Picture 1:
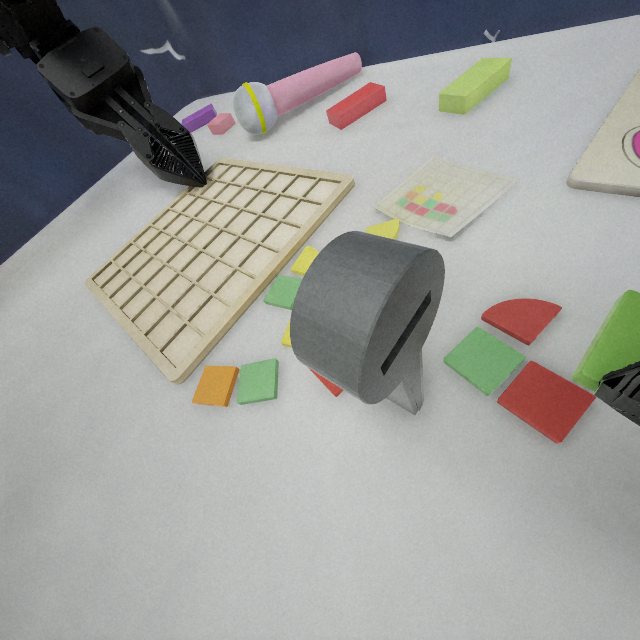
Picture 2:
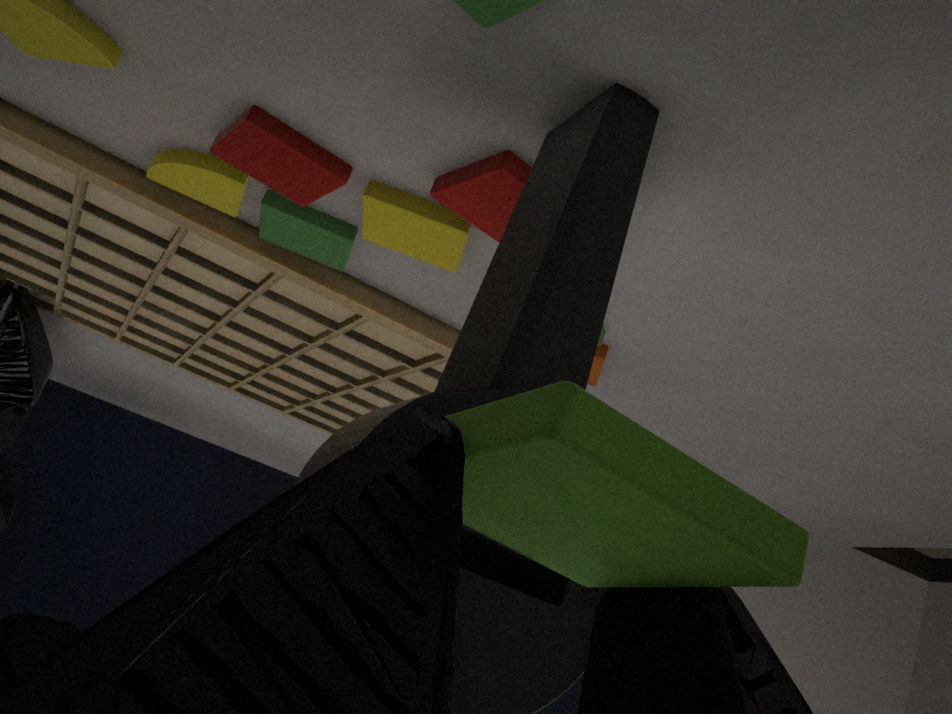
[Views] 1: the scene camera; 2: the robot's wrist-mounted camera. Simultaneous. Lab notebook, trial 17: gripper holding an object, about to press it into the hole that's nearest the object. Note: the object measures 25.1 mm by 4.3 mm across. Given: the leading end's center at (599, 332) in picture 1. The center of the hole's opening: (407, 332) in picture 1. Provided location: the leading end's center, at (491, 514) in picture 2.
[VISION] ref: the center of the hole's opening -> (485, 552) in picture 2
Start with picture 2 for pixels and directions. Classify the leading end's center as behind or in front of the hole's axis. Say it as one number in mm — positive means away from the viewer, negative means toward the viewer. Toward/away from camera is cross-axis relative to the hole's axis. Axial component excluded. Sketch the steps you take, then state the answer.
Picture 2: leading end at (491, 514), hole at (485, 552)
Picture 1: leading end at (599, 332), hole at (407, 332)
Let g be the gap along the axis, d the offset away from picture 2's camera, and s the offset downward in picture 2
s ≈ -4.2 mm
In picture 2 it looks 0.2 mm out along the axis: 0.43 g + 0.9 d + 0.03 s = 0.2
In picture 1 it looks 36.4 mm out along the axis: 0.96 g - 0.04 d - 0.29 s = 36.4
Solving: g = 35.9 mm, d = -16.8 mm
So: -16.8
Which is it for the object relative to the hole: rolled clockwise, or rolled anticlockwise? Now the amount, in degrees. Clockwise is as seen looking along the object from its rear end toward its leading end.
3 degrees clockwise
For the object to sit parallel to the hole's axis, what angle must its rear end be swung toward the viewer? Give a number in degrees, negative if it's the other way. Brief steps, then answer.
Leading end at (491, 514)
20 mm back along its center line: (641, 495)
If it were straight, that would be at (612, 515)
The difference has a component of 30.0 px away from the viewer
At about 11.56 px/mm, that's 30.0 / 11.56 = 2.6 mm
Its rear end leans asin(2.6 / 20) = 7° that way, so its leading end points toward the viewer
So: 7
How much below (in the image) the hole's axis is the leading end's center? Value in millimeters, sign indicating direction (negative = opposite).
-4.2
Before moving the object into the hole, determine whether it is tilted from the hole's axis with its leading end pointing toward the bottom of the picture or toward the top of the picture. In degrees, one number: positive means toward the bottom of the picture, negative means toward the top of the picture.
5
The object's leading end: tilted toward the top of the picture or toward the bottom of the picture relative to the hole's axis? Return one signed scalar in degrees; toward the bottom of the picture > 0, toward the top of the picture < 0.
5
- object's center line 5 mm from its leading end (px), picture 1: (628, 345)
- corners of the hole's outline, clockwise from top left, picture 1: (430, 289), (431, 301), (383, 376), (380, 367)
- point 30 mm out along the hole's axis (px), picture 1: (535, 386)
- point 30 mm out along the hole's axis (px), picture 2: (609, 565)
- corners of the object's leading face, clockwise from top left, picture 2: (387, 431), (597, 546), (586, 588), (369, 476)
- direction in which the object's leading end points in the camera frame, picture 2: [-0.54, 0.21, 0.82]
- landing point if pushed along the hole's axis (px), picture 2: (367, 512)
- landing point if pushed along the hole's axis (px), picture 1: (437, 282)
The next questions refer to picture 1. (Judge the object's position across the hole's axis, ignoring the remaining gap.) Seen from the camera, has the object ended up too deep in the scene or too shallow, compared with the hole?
Too deep
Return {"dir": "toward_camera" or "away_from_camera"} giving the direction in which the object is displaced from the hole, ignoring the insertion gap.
{"dir": "away_from_camera"}
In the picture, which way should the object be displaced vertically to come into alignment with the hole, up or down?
Down
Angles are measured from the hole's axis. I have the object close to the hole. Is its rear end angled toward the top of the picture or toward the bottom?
Bottom
